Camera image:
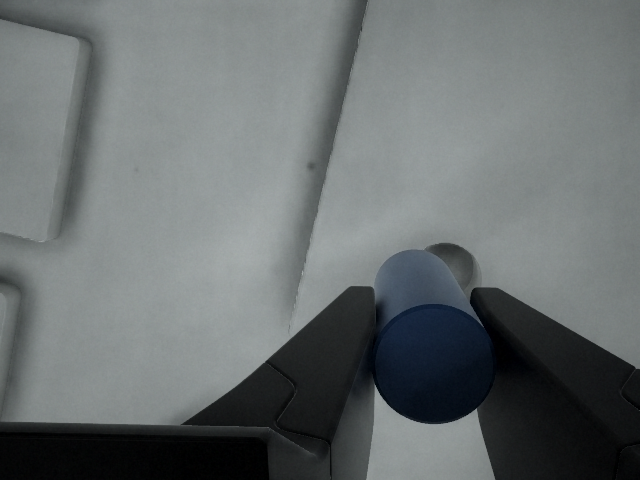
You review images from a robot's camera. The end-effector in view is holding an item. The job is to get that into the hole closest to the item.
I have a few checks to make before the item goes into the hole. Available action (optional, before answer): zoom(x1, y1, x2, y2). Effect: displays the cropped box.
zoom(280, 140, 570, 430)
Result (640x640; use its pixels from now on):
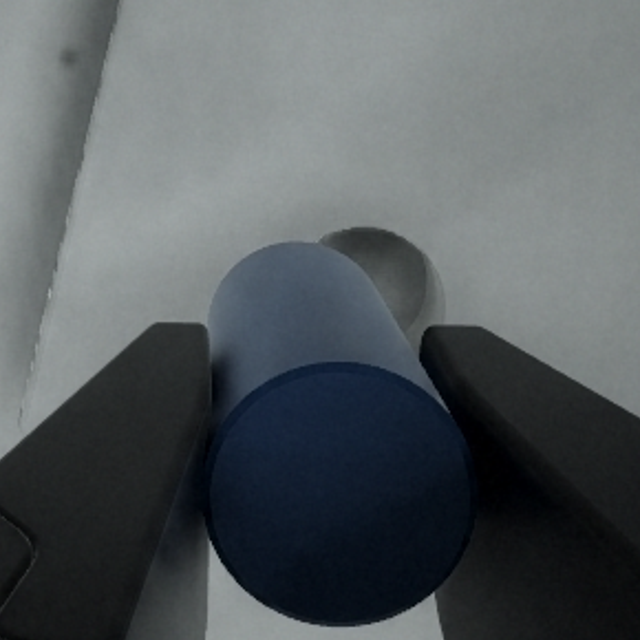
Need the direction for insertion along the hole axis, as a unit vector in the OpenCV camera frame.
[0.09, -0.15, 0.98]
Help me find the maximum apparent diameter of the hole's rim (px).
164
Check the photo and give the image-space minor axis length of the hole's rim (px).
157
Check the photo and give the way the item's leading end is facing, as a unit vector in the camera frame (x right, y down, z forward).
[0.09, -0.13, 0.99]
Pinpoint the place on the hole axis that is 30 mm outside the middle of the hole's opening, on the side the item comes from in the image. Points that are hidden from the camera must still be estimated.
[393, 381]
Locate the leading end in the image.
[296, 328]
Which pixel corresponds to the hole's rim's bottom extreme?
[360, 386]
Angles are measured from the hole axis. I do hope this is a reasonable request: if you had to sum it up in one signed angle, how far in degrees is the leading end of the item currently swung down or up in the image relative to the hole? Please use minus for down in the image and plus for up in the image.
-2°
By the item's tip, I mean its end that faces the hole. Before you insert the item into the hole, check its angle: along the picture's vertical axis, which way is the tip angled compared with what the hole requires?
Down
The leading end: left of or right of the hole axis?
left
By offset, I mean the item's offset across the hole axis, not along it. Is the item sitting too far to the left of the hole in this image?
Yes
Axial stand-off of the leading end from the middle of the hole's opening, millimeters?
Hard to tell from nearly end-on: roughly 15 to 32 mm. A side view would settle it.
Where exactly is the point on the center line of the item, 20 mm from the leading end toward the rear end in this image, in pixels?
[308, 378]
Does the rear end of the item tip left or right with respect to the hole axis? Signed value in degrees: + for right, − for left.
0
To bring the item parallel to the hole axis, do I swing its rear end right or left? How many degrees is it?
0°
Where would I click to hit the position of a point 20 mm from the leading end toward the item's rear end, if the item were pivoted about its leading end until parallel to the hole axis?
[308, 385]
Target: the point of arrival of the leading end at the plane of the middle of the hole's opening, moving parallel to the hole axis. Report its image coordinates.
[286, 282]
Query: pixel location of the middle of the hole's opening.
[362, 307]
